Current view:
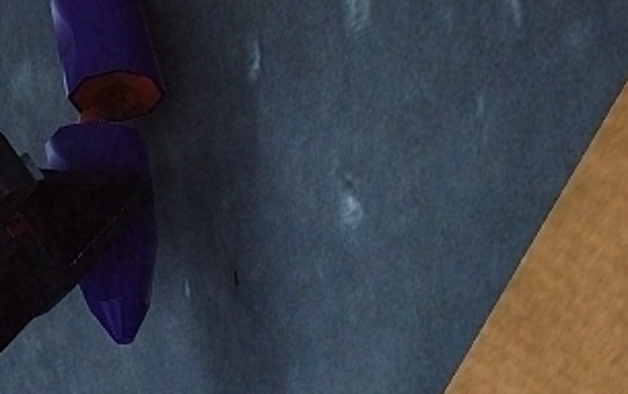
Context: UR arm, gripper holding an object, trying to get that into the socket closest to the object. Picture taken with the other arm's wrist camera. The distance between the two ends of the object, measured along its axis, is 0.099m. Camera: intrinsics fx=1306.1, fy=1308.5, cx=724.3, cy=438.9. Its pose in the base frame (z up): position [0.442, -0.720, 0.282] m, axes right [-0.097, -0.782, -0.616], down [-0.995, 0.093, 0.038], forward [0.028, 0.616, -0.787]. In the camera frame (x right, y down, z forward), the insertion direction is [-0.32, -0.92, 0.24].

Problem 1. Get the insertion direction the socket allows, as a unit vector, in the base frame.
[0.95, 0.31, -0.02]
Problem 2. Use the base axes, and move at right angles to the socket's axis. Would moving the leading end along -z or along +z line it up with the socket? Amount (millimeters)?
7 mm -z
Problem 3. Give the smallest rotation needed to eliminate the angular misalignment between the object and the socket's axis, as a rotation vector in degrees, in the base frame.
[1, -3, 3]
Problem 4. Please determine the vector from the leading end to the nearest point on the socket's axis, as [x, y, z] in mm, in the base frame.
[2.4, -7.7, -7.2]
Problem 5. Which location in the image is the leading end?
(92, 111)
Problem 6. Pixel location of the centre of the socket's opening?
(117, 96)
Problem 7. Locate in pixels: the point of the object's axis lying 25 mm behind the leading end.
(100, 167)
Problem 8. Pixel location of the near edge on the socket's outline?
(115, 83)
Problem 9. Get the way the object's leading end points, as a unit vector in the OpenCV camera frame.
[-0.24, -0.94, 0.25]
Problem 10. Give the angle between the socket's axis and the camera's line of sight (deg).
56
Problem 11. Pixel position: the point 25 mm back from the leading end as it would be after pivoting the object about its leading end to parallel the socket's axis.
(106, 166)
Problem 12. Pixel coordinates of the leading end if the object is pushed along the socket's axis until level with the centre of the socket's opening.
(90, 104)
